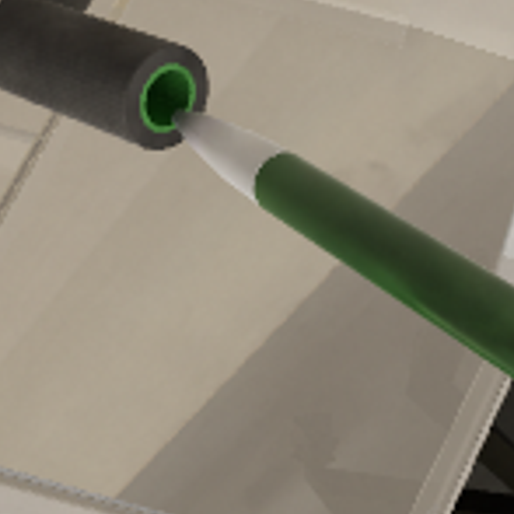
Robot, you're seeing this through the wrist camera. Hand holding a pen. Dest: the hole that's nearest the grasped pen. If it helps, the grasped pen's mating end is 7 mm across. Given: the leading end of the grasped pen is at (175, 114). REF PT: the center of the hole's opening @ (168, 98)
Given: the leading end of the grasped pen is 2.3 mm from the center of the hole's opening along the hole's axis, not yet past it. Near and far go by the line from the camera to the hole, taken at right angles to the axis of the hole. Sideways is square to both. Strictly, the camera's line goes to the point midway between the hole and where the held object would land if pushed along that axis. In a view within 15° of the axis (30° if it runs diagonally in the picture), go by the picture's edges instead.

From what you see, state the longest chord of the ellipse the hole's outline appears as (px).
59
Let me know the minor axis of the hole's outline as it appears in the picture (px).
43
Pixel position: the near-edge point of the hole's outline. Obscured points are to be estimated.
(147, 90)
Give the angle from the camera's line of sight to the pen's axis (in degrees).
32
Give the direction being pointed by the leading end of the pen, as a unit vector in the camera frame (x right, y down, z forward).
[-0.57, -0.18, 0.80]
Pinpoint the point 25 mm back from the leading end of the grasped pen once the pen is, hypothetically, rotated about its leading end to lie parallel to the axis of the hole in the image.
(287, 156)
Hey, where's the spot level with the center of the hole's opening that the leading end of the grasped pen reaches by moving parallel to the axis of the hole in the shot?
(165, 110)
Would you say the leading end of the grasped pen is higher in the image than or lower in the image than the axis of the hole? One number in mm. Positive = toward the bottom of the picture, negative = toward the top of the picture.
1.9
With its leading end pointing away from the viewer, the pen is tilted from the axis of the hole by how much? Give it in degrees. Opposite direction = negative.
11
